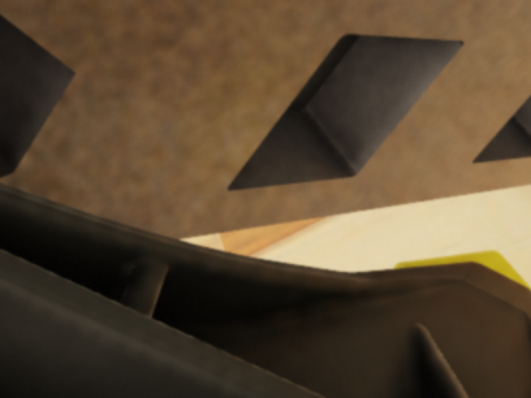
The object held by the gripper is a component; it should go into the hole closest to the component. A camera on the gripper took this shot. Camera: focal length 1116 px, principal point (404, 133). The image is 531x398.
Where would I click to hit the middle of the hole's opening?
(350, 113)

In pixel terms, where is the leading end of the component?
(401, 312)

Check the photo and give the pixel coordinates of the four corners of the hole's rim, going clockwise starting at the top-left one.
(343, 33), (466, 41), (355, 176), (224, 191)

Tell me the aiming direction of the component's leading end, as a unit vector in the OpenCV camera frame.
[-0.57, -0.66, 0.49]

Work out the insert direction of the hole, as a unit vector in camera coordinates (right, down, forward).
[-0.59, -0.72, 0.37]

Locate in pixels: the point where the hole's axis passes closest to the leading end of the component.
(454, 243)

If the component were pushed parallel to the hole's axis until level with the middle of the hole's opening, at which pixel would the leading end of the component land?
(305, 185)

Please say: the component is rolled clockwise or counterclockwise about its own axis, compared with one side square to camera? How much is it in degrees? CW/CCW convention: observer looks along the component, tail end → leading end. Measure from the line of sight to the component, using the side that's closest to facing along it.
34° counterclockwise

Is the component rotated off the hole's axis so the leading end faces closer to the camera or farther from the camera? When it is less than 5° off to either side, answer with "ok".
Farther

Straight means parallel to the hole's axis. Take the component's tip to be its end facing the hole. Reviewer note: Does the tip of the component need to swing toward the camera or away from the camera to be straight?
The tip needs to swing 8° toward the camera.

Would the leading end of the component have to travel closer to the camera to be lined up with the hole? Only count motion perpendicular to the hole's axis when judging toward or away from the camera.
Yes

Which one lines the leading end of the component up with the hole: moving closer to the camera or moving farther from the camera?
Closer

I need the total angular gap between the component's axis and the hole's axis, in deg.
8
